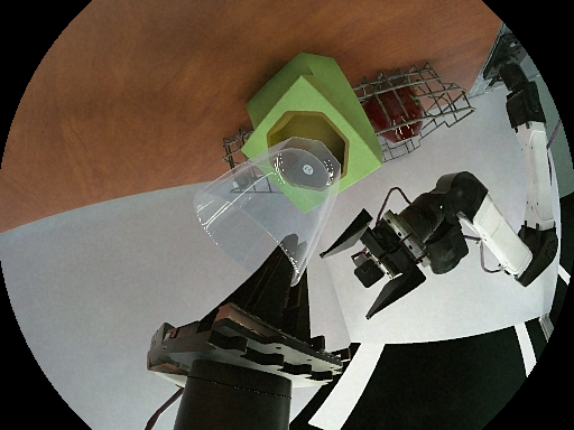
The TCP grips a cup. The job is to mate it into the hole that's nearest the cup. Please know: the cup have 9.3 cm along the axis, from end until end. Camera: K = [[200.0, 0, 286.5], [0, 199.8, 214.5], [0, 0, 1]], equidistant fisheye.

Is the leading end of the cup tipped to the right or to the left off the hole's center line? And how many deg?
right, 8°
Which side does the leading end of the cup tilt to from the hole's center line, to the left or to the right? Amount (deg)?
right, 8°
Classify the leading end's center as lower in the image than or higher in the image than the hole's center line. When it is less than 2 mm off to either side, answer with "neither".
lower
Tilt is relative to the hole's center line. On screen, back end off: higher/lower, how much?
Lower, 7°
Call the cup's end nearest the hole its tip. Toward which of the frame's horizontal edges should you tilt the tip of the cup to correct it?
Toward the bottom edge
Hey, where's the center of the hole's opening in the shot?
[305, 152]
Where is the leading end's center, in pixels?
[309, 168]
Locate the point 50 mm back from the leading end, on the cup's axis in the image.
[277, 203]
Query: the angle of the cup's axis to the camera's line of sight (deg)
42°
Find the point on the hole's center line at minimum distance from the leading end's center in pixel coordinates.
[301, 157]
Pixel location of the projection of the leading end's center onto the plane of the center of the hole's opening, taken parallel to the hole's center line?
[312, 163]
